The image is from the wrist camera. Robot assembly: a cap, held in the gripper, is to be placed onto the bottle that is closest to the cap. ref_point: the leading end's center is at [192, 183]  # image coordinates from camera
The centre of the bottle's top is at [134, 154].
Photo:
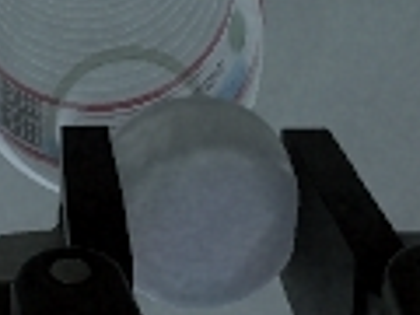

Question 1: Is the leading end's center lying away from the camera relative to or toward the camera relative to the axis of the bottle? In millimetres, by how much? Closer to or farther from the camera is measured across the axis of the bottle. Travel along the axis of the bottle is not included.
toward, 0.6 mm
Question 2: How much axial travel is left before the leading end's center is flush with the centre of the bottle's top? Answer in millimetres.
14.6 mm
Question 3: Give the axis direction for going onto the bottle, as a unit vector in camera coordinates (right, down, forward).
[-0.06, -0.27, 0.96]
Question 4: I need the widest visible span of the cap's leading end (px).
196 px
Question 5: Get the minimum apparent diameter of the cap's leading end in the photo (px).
172 px
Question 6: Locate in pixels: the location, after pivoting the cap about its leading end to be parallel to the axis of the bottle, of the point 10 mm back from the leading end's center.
[203, 217]
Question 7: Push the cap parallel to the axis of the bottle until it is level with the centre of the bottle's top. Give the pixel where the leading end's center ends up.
[179, 139]
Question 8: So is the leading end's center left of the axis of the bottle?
no
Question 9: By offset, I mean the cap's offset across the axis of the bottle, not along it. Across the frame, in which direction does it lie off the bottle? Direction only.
right
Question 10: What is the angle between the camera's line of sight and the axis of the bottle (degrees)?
26°
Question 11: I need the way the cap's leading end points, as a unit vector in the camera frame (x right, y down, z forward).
[-0.05, -0.30, 0.95]
